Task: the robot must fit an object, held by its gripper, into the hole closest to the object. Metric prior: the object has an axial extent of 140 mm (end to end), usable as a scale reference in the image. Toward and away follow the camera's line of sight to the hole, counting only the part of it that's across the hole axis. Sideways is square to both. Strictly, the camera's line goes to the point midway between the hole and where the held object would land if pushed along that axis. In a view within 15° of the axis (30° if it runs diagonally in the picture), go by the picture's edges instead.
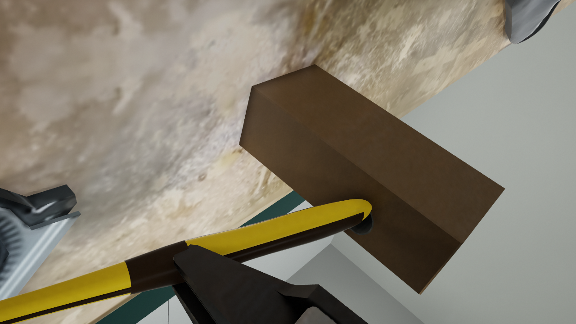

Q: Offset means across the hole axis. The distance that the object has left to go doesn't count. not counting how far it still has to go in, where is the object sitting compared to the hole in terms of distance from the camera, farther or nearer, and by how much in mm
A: nearer, 9.4 mm
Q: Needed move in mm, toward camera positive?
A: -9.4 mm
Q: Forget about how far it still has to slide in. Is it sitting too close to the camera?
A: Yes
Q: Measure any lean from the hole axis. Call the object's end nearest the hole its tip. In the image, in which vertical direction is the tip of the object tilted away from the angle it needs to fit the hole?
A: Down
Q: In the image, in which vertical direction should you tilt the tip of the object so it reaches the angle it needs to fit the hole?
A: Up
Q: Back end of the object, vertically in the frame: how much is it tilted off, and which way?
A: 18°, up
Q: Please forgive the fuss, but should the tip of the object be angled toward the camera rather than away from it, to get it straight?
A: No
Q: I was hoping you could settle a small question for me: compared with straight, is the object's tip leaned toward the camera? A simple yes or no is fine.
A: Yes
